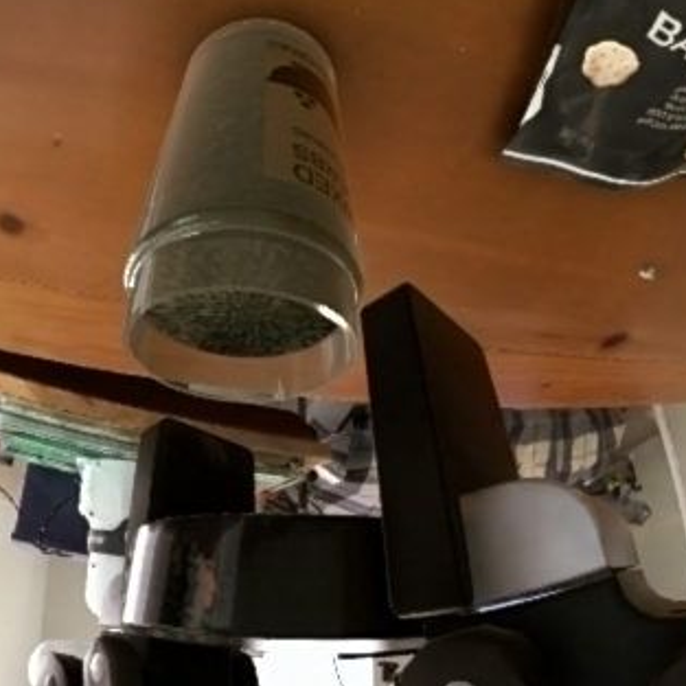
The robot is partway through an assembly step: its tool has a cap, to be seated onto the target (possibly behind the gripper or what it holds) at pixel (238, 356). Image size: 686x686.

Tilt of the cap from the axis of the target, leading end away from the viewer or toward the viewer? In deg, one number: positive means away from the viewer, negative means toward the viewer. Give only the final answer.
8

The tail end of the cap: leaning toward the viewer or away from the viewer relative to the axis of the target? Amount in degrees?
8° toward

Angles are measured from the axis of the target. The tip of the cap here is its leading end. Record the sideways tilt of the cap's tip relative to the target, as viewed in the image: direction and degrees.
Right, 3°

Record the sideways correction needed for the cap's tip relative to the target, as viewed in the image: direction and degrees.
Left, 3°

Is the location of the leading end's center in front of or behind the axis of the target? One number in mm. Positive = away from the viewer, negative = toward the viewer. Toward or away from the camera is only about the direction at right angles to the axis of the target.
-4.4

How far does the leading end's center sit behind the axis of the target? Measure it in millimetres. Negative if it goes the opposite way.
-4.4
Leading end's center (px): [302, 560]
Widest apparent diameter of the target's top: 237 px
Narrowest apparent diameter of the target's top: 116 px
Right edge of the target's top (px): [357, 358]
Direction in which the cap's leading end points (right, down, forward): [0.03, -0.67, 0.75]

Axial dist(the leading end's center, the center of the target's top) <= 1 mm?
No
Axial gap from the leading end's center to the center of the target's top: 34.0 mm
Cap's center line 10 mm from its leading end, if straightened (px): [303, 631]
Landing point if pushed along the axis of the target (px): [298, 344]
